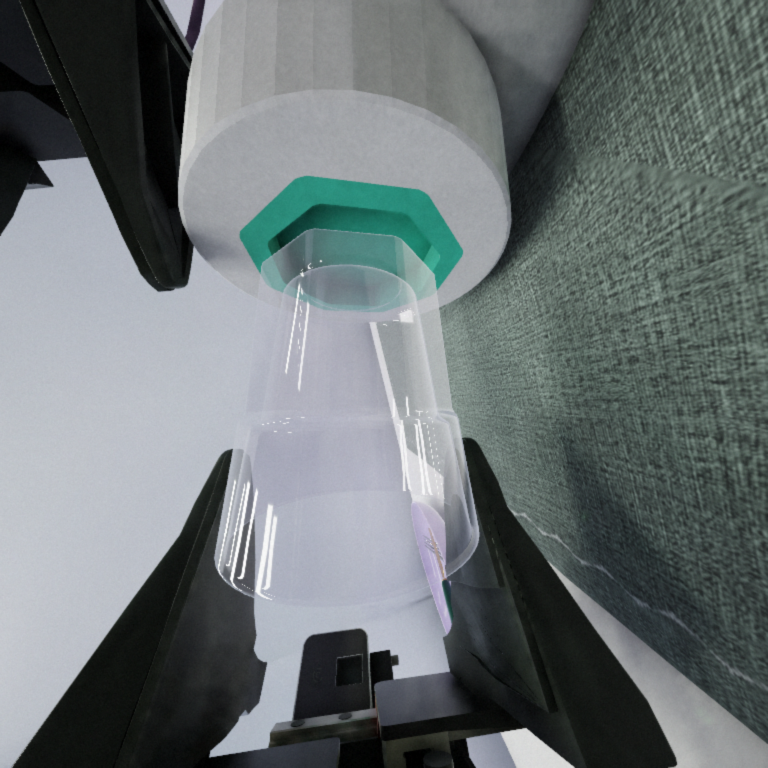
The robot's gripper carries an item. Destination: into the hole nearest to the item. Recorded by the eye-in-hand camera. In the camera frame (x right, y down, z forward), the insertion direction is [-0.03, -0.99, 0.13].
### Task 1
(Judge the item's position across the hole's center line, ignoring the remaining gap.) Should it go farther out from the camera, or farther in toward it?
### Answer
Farther out from the camera, 8 mm.
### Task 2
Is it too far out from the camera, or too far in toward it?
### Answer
Too far in toward the camera, 8 mm.
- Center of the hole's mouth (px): (356,271)
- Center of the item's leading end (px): (351,287)
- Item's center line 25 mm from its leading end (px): (352,346)
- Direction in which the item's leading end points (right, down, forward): [-0.03, -0.99, 0.14]
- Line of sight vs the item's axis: 60 degrees
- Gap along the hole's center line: 12 mm
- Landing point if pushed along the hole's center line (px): (351,259)
